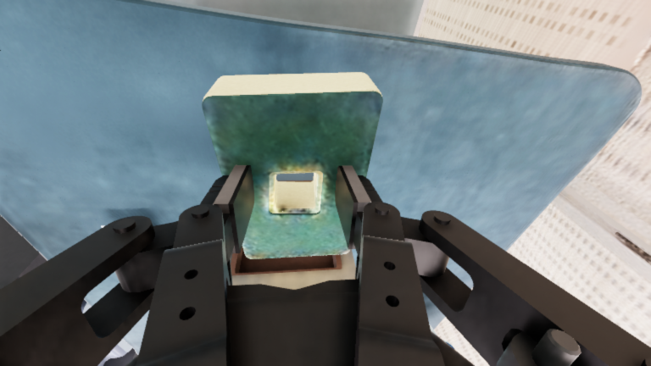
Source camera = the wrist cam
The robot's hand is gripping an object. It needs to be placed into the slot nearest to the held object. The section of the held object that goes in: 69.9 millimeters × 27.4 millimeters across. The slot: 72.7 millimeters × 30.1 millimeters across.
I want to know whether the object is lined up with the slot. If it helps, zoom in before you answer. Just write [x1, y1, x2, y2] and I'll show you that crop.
[150, 0, 450, 300]
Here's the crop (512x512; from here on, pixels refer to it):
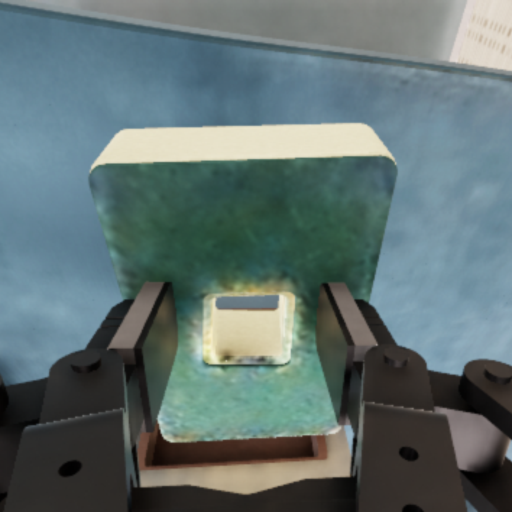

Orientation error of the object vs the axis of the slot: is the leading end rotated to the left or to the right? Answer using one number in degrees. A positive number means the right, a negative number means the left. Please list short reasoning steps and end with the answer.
Leading end at (253, 411)
50 mm back along its center line: (250, 319)
If it were straight, that would be at (253, 319)
The difference has a component of 2.7 px to the left
At about 2.94 px/mm, that's 2.7 / 2.94 = 0.9 mm
Its back end leans asin(0.9 / 50) = 1° that way, so its leading end points to the right
So: 1

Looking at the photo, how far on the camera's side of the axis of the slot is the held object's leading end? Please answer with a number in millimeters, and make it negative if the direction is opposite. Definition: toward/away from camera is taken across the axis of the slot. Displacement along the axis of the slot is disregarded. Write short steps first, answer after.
Leading end at (253, 411), slot at (234, 431)
Gap along the axis ≈ 17.1 mm
Pushed straight in, it lands at (252, 436)
Its miss has a component of 5.8 px nearer to the camera
Scale that way ≈ 1.91 px/mm
Offset = 5.8 / 1.91 = 3.0 mm
So: 3.0

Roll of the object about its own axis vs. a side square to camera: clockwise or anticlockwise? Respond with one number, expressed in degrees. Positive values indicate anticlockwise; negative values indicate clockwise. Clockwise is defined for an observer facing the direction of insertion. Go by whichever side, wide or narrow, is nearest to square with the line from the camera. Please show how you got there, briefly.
Across its leading end, its midline runs from (171, 415) to (331, 408)
Square to the camera, that would run from (171, 415) to (331, 407)
So it's rolled about 1° clockwise
So: -1

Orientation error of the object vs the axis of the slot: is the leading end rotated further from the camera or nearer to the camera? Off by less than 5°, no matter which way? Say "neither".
neither

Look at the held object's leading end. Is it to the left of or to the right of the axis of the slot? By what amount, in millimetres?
right, 8.1 mm

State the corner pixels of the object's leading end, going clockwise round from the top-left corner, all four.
(175, 389), (326, 383), (336, 435), (166, 444)

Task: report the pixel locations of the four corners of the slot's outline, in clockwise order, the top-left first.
(154, 407), (310, 401), (319, 456), (143, 466)

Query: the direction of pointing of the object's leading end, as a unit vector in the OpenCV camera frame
[-0.05, 0.78, 0.63]

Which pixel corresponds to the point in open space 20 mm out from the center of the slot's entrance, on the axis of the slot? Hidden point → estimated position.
(233, 402)

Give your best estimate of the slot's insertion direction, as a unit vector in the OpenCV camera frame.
[-0.07, 0.78, 0.62]
